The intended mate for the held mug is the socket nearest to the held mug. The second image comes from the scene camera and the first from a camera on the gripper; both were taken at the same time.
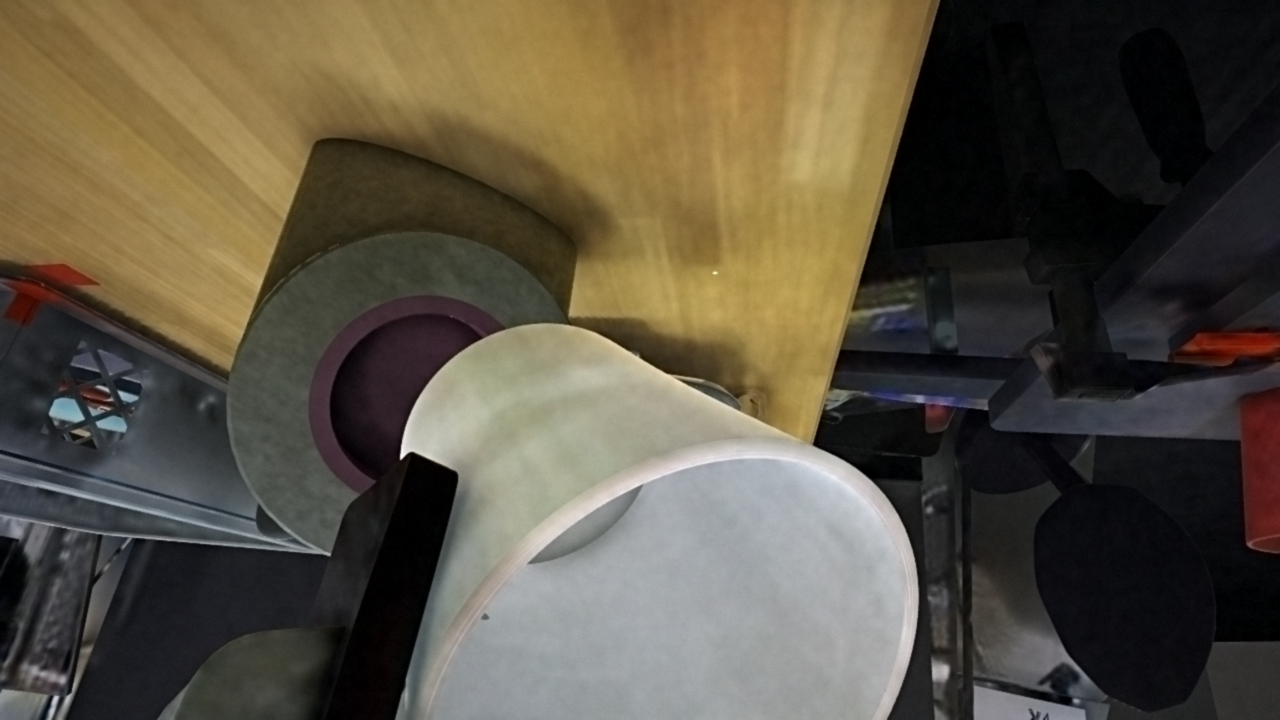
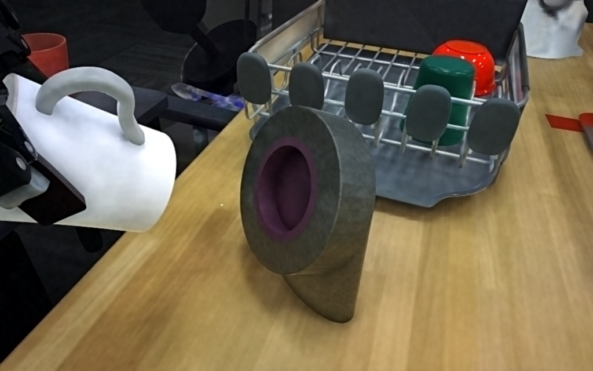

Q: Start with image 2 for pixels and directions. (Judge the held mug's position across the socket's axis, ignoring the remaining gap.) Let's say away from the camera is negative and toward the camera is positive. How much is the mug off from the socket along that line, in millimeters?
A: -8.0 mm
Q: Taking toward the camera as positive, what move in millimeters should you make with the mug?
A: 8.0 mm
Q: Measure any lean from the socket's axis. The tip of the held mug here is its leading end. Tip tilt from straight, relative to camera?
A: 7° away from the camera.
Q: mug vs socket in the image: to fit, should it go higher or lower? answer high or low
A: high
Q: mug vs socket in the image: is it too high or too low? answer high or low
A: low
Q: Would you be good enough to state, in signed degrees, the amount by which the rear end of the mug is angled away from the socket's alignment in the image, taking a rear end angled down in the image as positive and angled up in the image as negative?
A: -7°
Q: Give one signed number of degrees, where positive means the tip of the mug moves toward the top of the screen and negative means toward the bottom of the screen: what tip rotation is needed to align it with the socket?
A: 7
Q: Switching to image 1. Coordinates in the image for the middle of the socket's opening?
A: [428, 403]
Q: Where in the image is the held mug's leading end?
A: [539, 450]
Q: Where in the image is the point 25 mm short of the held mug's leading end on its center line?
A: [568, 497]
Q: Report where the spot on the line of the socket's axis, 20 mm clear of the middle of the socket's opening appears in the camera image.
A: [440, 413]
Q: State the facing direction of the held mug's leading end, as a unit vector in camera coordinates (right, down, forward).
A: [-0.38, -0.27, 0.89]
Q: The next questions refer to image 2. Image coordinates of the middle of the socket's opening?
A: [282, 188]
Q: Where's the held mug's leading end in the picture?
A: [149, 181]
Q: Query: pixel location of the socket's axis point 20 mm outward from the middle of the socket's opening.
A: [260, 186]
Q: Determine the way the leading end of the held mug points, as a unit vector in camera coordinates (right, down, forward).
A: [0.69, 0.20, 0.70]
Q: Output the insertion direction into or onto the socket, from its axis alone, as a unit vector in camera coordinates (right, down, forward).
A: [0.79, 0.09, 0.61]
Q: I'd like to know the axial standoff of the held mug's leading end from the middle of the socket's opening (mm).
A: 96.9
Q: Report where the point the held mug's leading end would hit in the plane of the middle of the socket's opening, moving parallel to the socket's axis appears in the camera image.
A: [275, 193]
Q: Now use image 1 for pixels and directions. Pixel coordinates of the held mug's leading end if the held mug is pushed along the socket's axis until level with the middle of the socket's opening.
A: [448, 387]
